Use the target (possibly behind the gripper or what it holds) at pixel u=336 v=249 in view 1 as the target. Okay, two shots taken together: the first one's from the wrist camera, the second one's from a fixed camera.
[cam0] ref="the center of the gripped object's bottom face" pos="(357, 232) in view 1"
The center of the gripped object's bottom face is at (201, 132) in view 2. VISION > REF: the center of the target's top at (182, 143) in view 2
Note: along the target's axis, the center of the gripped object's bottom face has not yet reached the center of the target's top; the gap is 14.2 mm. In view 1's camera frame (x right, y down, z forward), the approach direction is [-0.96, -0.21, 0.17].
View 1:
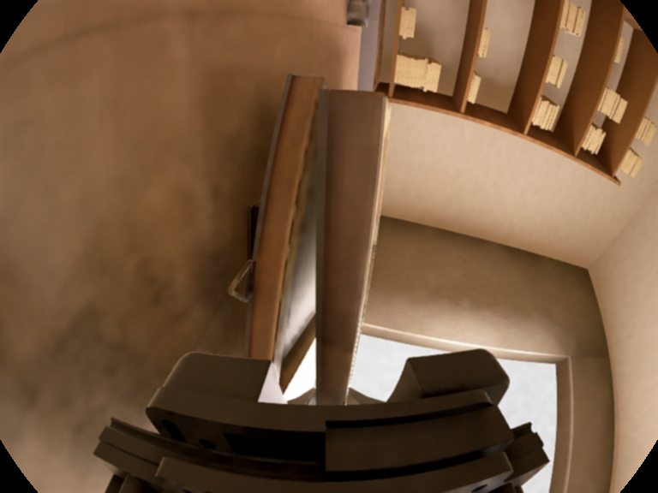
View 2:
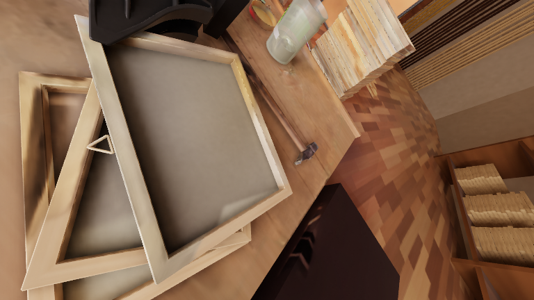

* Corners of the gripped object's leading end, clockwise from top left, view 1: (319, 89), (377, 106), (363, 255), (316, 435)
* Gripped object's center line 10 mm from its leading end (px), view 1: (371, 234)
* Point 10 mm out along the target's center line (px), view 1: (349, 252)
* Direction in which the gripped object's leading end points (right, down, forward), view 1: [-0.97, -0.14, 0.18]
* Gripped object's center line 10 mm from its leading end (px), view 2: (205, 128)
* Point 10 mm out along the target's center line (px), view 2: (184, 140)
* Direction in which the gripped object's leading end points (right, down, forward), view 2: [-0.62, 0.31, 0.72]
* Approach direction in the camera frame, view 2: [-0.56, 0.32, 0.76]
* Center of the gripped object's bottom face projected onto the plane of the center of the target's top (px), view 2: (198, 137)
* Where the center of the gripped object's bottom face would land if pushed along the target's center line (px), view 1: (338, 228)

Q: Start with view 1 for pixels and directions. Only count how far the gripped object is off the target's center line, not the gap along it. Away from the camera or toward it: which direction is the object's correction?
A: Away from the camera.

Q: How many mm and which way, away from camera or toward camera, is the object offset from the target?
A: 13 mm toward the camera.

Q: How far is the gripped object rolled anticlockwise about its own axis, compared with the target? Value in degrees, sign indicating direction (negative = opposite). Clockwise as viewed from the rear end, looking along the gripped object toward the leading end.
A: 21

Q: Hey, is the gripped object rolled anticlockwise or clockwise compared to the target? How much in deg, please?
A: 21° anticlockwise

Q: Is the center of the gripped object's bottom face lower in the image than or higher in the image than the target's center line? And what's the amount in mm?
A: 15 mm higher

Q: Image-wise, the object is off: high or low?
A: High
